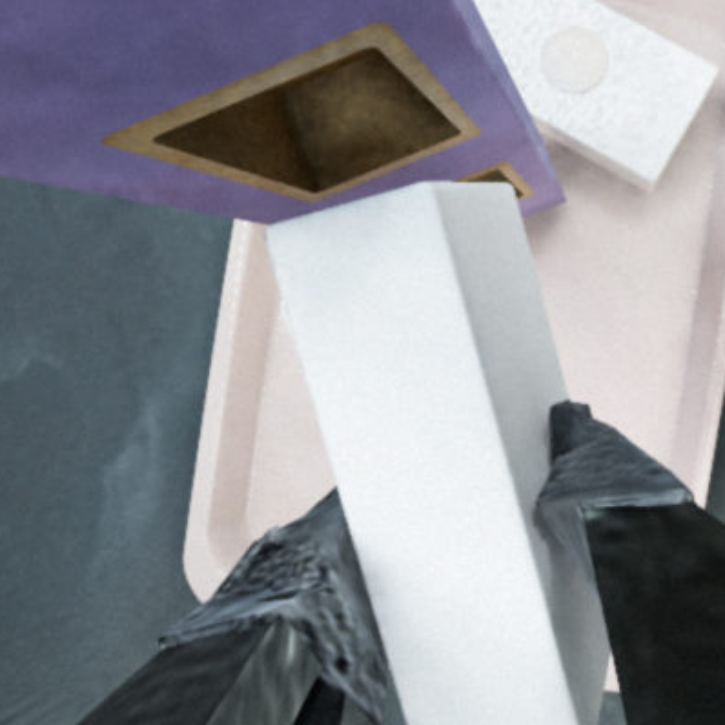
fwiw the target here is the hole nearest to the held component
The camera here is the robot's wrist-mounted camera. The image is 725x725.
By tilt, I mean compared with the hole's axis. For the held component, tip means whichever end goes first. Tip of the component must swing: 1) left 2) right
1
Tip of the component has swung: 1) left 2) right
2
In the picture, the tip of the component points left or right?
right
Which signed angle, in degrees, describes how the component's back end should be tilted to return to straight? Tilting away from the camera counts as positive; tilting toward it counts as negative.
-8°
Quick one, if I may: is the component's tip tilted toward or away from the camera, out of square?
Toward
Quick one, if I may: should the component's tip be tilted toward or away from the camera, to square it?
Away
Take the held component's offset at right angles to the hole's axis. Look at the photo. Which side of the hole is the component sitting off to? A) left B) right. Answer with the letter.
B
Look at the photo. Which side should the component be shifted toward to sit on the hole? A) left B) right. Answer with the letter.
A
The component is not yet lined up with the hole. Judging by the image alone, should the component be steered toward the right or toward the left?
Toward the left
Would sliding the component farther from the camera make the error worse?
Yes
